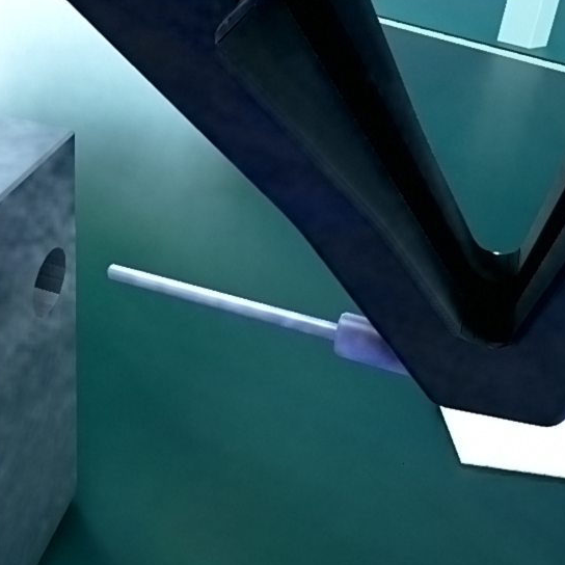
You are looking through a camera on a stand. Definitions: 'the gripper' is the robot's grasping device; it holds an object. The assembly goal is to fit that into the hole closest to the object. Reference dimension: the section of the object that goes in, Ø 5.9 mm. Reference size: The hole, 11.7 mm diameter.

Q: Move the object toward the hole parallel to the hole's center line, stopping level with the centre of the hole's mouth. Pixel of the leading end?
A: (54, 255)

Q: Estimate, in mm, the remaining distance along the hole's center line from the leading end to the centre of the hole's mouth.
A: 10 mm

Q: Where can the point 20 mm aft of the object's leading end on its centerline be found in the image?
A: (226, 303)

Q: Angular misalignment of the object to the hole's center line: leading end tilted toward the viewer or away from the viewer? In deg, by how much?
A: 7.9° away

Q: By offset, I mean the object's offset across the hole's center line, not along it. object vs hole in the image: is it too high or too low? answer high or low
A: high

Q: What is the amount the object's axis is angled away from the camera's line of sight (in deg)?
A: 64.3

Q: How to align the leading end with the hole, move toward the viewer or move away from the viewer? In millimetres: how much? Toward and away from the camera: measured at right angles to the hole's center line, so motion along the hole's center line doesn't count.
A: 1 mm away

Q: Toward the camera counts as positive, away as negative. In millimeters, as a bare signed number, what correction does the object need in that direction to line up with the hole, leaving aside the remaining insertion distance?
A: -1

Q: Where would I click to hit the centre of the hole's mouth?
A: (49, 282)

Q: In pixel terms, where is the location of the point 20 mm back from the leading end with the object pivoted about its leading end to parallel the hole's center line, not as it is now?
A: (230, 303)
